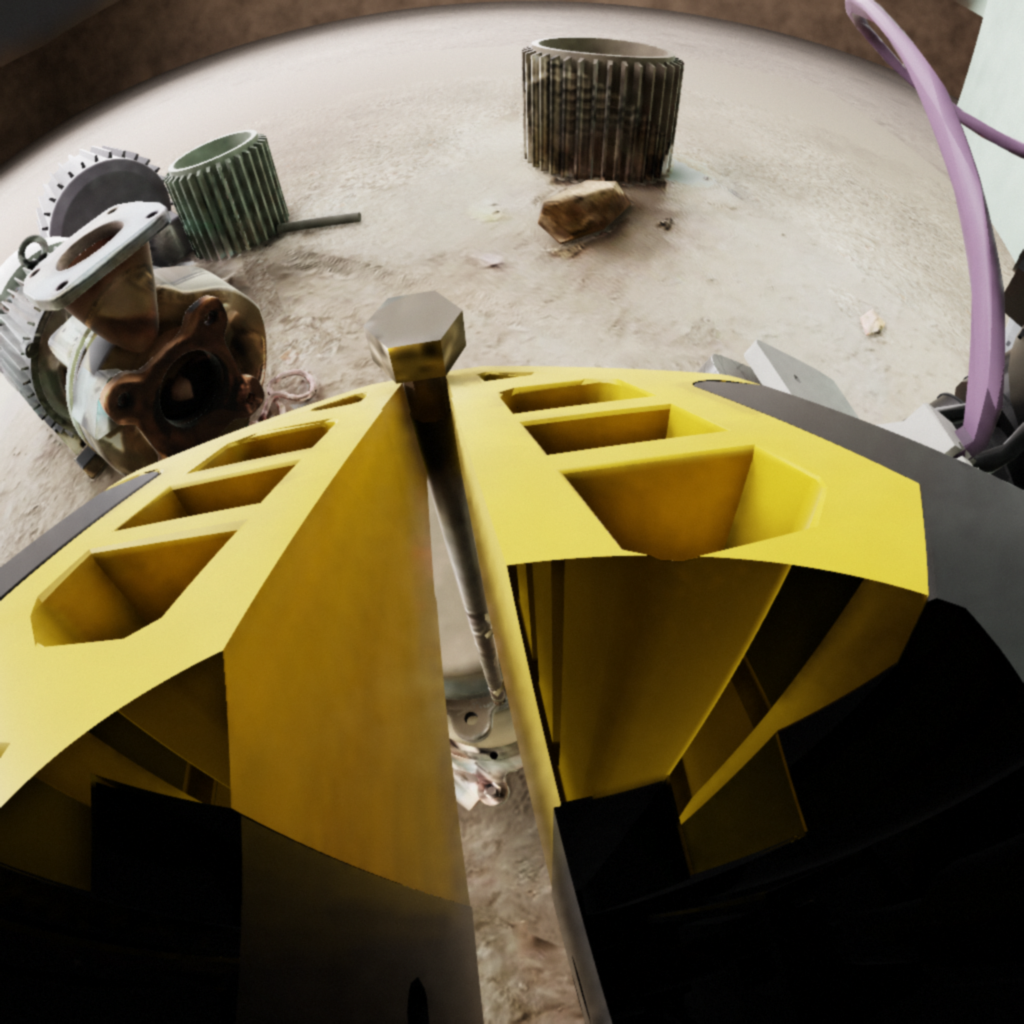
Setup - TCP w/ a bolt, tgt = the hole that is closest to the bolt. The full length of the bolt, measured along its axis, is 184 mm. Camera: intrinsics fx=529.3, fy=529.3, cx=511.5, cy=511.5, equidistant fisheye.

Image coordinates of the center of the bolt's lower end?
(499, 700)
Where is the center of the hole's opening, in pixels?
(471, 718)
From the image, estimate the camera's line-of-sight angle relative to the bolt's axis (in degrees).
12.3
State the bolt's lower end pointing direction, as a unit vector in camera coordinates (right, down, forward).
[0.03, 0.53, 0.85]
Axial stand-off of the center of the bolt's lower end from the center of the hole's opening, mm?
Unclear from nearly end-on: roughly 6 to 30 mm. A side view would settle it.
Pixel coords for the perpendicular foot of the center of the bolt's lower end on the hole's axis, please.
(467, 712)
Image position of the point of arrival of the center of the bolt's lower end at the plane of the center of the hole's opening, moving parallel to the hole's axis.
(500, 706)
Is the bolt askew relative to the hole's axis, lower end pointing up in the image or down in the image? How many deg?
0.7° down
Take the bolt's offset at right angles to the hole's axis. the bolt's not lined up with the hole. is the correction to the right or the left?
to the left
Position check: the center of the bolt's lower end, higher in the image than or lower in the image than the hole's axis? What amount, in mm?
6 mm higher
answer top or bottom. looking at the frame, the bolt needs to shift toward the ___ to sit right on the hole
bottom
